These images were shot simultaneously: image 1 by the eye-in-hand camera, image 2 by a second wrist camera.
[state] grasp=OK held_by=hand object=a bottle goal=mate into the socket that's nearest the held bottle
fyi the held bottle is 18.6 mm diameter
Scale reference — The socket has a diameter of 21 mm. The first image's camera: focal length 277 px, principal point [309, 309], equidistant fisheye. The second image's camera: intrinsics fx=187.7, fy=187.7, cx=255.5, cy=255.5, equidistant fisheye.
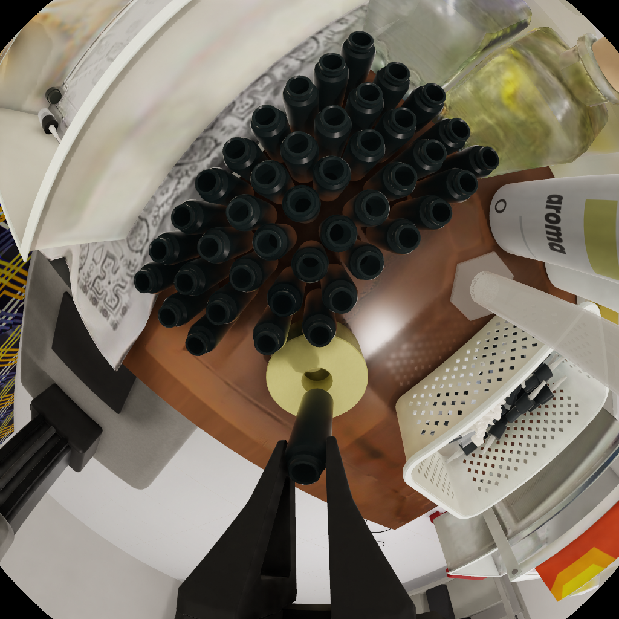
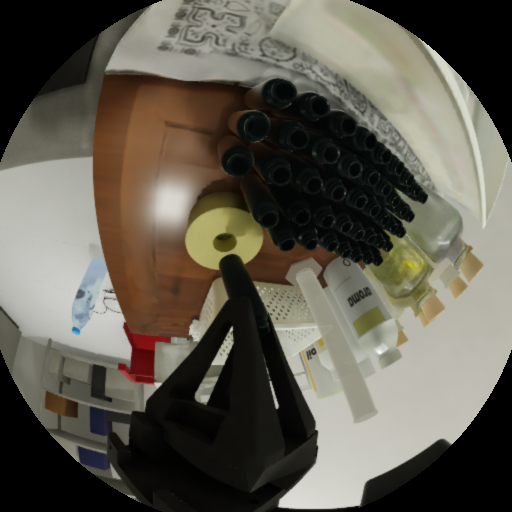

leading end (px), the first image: [317, 402]
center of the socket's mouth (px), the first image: [317, 381]
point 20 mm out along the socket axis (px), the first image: [317, 398]
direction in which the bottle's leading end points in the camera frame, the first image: [0.11, -0.13, 0.99]
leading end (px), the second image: [230, 263]
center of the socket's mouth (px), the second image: [224, 242]
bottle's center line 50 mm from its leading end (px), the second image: [250, 314]
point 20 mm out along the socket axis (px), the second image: [227, 258]
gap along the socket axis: 26.7 mm
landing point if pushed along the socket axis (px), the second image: [227, 242]
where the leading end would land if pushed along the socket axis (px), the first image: [317, 378]

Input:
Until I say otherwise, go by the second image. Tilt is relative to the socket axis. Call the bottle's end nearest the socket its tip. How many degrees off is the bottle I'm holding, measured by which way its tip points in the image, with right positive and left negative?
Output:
-7°

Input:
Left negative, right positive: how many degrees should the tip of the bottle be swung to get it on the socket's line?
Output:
7°

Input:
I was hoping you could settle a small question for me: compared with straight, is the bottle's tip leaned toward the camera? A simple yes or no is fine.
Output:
No
